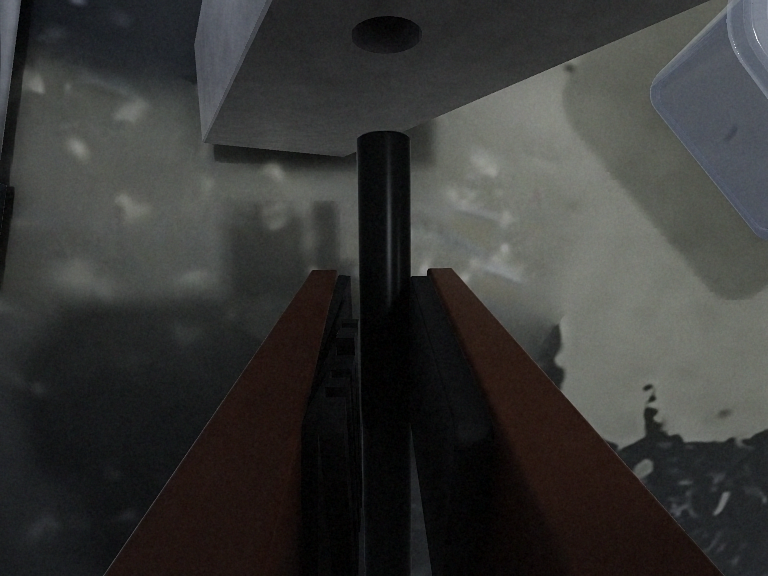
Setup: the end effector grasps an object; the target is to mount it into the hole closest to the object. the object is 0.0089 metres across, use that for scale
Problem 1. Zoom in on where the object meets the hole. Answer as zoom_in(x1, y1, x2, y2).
zoom_in(200, 0, 660, 460)
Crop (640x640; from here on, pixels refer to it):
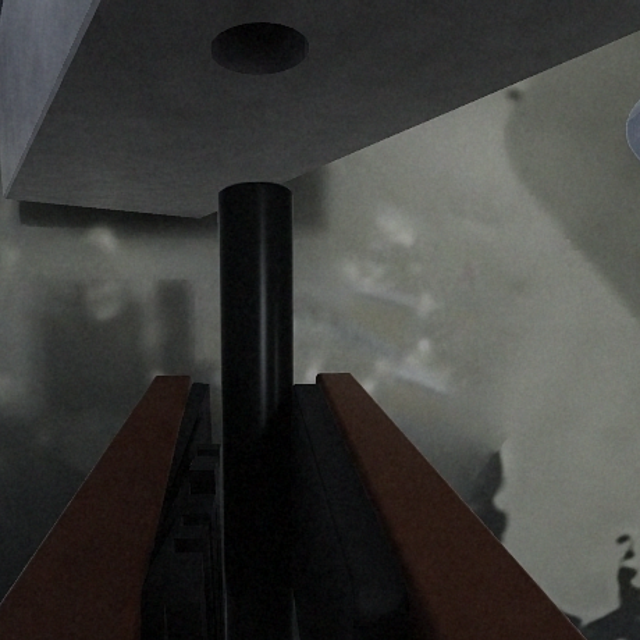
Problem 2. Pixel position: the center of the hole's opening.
(259, 51)
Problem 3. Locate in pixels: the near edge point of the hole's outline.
(259, 22)
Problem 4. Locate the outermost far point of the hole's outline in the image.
(259, 74)
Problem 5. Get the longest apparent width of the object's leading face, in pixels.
76
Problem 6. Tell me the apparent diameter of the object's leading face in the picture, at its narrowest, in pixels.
21
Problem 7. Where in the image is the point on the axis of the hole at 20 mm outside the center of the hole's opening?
(261, 249)
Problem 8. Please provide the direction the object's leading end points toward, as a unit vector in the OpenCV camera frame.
[-0.01, -0.99, -0.12]
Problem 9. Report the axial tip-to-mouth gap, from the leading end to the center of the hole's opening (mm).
12.4
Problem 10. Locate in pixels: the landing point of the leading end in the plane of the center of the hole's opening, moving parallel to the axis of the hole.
(253, 77)
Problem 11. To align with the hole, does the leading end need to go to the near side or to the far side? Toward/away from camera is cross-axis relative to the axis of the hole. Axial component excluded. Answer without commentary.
near side
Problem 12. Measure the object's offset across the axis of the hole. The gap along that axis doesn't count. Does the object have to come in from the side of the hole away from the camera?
Yes
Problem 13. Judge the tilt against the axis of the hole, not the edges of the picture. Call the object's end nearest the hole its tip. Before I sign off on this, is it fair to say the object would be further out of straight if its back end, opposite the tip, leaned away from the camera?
No
